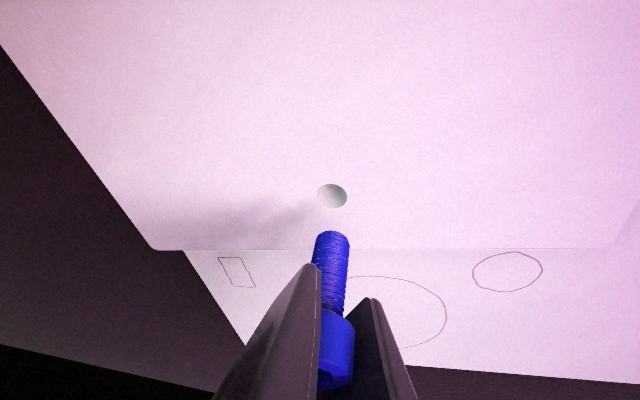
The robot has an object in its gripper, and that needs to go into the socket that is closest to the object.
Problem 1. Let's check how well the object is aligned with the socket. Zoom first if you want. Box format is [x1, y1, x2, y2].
[240, 110, 450, 320]
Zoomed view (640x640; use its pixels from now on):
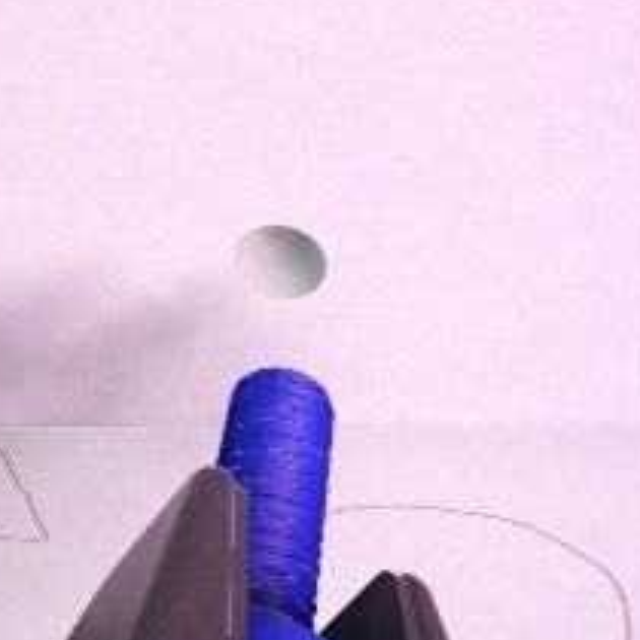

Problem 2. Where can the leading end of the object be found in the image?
(282, 405)

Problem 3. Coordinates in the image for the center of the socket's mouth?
(278, 264)

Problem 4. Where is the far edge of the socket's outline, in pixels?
(272, 299)

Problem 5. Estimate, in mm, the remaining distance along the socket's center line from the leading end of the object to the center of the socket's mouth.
20.5 mm

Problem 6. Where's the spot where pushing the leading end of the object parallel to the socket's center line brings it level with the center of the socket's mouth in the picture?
(309, 244)

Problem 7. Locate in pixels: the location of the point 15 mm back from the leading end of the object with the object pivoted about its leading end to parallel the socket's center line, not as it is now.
(253, 581)

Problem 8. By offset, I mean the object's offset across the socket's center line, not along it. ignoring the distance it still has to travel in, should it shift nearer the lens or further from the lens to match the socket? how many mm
further from the lens, 3.0 mm

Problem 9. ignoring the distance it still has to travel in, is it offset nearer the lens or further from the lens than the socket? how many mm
nearer the lens, 3.0 mm
